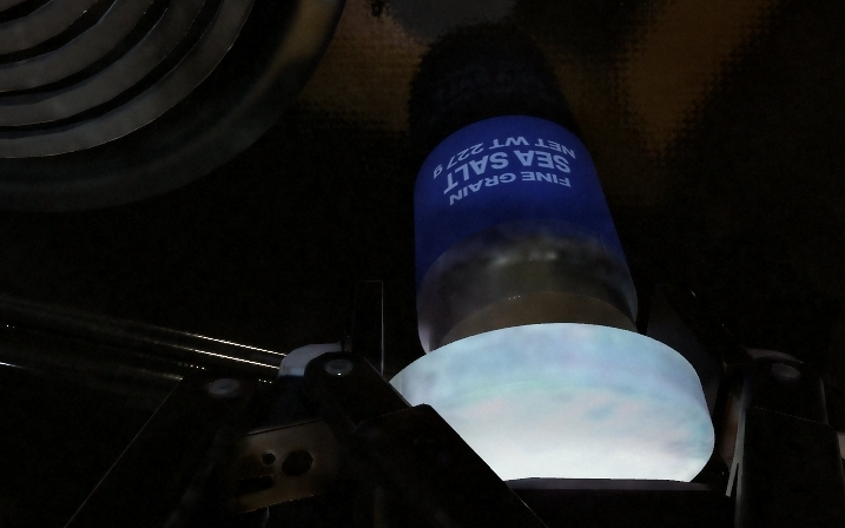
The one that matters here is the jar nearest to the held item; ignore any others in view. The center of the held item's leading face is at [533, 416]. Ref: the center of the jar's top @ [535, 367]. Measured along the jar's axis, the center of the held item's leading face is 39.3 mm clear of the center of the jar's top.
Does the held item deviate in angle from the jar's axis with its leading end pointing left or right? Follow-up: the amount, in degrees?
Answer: 2° right
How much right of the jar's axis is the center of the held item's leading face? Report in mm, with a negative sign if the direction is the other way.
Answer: -2.8
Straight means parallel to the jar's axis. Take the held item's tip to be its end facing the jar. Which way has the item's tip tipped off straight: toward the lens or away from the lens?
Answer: Toward the lens, by 7°.
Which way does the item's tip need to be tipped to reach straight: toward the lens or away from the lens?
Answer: Away from the lens, by 7°.
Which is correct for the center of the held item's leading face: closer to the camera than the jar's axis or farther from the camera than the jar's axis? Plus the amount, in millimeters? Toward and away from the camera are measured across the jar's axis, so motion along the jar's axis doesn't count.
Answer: 34.8 mm closer
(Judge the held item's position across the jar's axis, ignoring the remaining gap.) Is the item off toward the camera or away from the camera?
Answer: toward the camera
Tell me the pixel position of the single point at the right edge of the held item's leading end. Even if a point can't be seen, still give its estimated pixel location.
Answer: [700, 394]
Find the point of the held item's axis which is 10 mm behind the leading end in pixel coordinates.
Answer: [539, 462]
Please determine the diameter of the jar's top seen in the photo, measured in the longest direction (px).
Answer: 213
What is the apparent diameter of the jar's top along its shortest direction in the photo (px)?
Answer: 132
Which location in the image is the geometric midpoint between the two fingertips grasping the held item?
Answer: [512, 311]
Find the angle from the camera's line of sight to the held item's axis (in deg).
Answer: 62
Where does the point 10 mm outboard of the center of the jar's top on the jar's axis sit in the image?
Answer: [541, 396]
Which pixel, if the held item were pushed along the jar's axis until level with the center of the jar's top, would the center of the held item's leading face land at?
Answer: [508, 281]
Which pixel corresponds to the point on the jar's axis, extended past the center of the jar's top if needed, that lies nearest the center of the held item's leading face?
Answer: [562, 498]
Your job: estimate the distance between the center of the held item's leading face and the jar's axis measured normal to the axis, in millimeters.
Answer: 34.9
